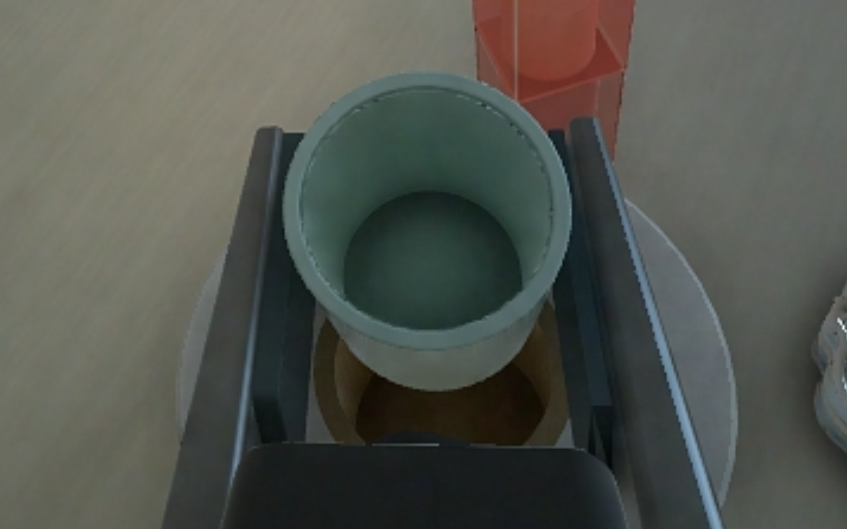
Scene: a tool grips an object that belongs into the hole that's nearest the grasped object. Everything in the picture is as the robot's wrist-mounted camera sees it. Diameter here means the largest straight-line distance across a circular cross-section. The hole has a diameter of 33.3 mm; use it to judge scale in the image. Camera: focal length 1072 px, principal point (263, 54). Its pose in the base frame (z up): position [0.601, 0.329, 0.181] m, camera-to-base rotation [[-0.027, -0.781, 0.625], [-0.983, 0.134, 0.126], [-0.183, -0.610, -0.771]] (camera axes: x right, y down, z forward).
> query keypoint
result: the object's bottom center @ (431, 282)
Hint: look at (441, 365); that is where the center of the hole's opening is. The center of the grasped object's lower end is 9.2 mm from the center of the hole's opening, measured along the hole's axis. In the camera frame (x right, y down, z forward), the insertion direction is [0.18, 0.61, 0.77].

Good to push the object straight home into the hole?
No. Swing the object's top 15.5° away from the viewer, pivoting on its bottom. Move the object 10 mm toward the viewer. Then push it straight in.
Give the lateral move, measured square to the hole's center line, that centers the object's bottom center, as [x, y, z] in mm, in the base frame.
[-9.6, 0.3, 0.0]
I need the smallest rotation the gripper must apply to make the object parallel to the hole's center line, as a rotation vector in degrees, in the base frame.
[0, 16, 0]
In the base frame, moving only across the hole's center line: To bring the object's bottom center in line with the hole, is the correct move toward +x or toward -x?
-x
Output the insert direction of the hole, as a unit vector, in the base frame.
[0.00, 0.00, -1.00]
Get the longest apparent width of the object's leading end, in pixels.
217 px
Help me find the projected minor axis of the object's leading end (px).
210 px
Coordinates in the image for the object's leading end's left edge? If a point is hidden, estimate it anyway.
(326, 293)
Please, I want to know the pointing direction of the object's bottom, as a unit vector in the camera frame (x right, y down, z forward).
[0.16, 0.38, 0.91]
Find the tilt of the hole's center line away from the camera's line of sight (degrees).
21.9°
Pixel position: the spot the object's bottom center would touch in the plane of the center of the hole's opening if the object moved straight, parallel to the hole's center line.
(435, 307)
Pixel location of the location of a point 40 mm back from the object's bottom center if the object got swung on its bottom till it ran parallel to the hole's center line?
(412, 139)
